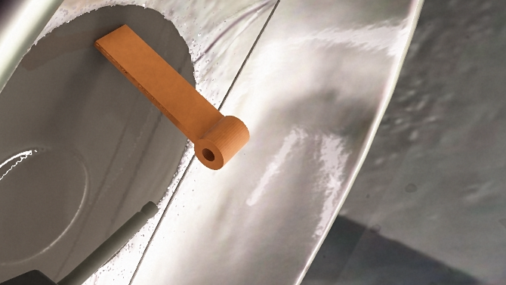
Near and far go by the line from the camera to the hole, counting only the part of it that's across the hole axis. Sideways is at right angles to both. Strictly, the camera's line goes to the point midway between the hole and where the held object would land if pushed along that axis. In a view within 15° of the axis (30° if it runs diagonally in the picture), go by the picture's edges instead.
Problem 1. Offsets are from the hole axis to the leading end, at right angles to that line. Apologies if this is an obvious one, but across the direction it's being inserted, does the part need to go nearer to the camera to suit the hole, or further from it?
further
